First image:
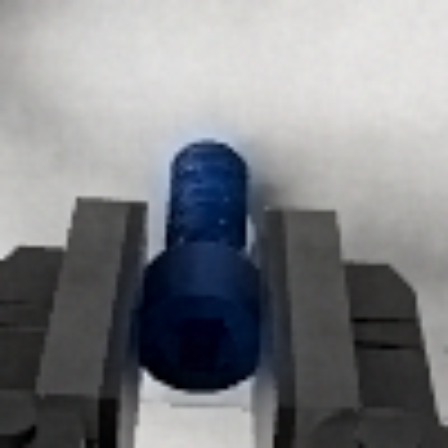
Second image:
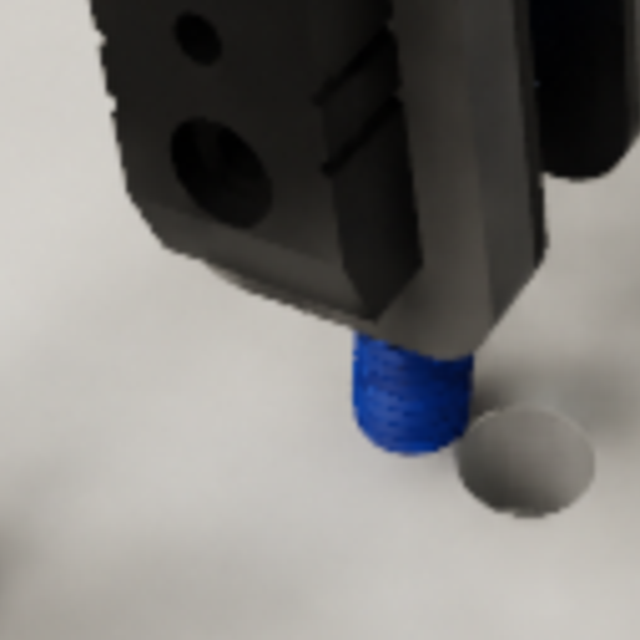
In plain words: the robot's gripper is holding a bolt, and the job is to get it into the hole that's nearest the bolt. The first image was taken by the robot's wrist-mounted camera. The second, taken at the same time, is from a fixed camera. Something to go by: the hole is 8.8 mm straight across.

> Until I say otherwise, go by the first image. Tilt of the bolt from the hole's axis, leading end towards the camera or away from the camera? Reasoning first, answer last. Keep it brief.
Leading end at (210, 170)
20 mm back along its center line: (202, 290)
If it were straight, that would be at (203, 272)
The difference has a component of 18.5 px away from the camera
At about 8.74 px/mm, that's 18.5 / 8.74 = 2.1 mm
Its back end leans asin(2.1 / 20) = 6° that way, so its leading end points towards the camera
Final answer: Towards

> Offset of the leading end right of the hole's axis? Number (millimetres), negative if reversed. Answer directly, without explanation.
-0.6

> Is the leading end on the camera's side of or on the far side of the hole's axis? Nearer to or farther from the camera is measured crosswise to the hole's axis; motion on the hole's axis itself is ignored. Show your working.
The first image: leading end at (210, 170), hole at (211, 235)
The second image: leading end at (410, 406), hole at (525, 458)
Let g be the gap along the axis, d the offset away from the first image's camera, and s the offset to the right in the first image
s ≈ -0.6 mm
In the first image it looks -6.8 mm out along the axis: 0.52 g + 0.85 d = -6.8
In the second image it looks 3.1 mm out along the axis: 0.69 g - 0.35 d + 0.64 s = 3.1
Solving: g = 0.8 mm, d = -8.5 mm
Final answer: Camera's side
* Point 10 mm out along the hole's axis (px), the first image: (208, 286)
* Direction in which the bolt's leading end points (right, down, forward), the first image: [0.05, -0.57, 0.82]
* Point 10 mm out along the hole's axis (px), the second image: (522, 340)
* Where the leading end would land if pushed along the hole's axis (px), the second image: (411, 414)
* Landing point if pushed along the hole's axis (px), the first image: (210, 167)
